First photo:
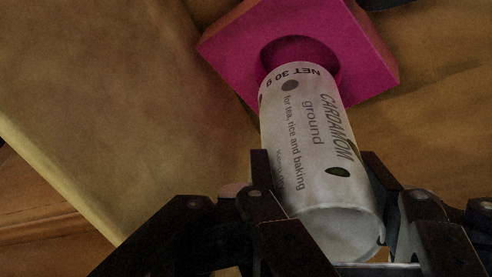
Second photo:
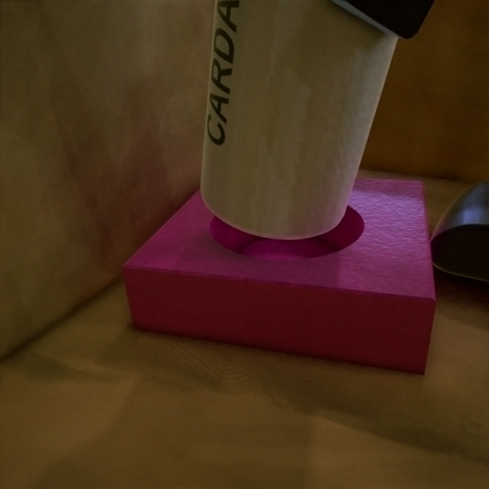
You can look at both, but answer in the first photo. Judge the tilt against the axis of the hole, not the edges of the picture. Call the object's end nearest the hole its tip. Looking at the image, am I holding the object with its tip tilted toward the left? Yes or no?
Yes
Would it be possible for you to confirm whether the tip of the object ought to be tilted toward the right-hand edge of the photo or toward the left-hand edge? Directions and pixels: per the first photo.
It ought to be tilted toward the right-hand edge.
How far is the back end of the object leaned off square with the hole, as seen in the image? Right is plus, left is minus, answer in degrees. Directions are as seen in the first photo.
13°
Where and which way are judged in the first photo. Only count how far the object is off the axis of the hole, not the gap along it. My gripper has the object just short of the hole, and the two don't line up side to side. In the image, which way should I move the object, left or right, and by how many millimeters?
Left, 2.2 mm
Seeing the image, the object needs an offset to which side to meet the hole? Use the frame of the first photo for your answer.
The left
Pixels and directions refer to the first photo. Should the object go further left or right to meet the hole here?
left
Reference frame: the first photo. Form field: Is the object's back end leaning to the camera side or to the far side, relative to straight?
The back end leans 5° to the camera side.
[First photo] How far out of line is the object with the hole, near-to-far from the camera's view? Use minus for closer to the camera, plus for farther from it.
+5.6 mm
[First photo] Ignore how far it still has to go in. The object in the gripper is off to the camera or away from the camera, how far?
Away from the camera, 5.6 mm.
